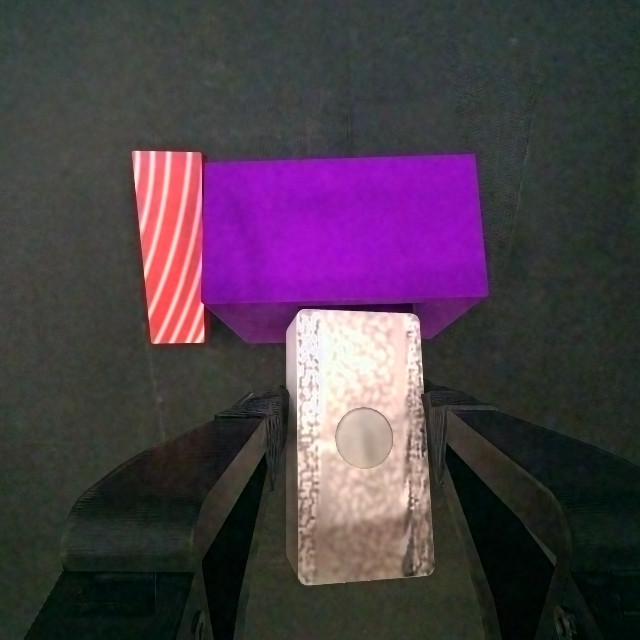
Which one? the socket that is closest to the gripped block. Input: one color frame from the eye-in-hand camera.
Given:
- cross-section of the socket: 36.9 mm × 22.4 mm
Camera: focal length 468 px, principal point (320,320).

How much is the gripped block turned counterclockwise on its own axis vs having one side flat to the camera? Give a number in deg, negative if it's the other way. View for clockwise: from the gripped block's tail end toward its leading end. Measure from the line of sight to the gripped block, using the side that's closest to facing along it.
-15
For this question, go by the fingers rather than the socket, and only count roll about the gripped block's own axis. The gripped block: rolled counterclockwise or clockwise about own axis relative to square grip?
Clockwise
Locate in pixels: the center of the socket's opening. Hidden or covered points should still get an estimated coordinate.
(359,312)
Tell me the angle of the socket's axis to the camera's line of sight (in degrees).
78 degrees
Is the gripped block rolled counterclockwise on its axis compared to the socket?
No
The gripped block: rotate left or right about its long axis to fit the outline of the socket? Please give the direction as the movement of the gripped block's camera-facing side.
Left
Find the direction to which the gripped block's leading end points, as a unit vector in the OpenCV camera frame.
[-0.01, -0.97, 0.22]
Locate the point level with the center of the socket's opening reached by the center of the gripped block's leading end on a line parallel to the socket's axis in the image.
(349,313)
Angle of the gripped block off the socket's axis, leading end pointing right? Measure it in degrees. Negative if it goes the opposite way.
1
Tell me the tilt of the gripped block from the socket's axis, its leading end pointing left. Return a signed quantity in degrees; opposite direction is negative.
-1
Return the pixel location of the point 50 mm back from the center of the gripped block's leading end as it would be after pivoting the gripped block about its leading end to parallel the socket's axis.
(355,491)
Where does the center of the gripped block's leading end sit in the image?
(349,319)
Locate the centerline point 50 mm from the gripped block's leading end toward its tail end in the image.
(353,491)
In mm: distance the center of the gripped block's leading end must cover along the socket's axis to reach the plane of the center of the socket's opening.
2.1 mm
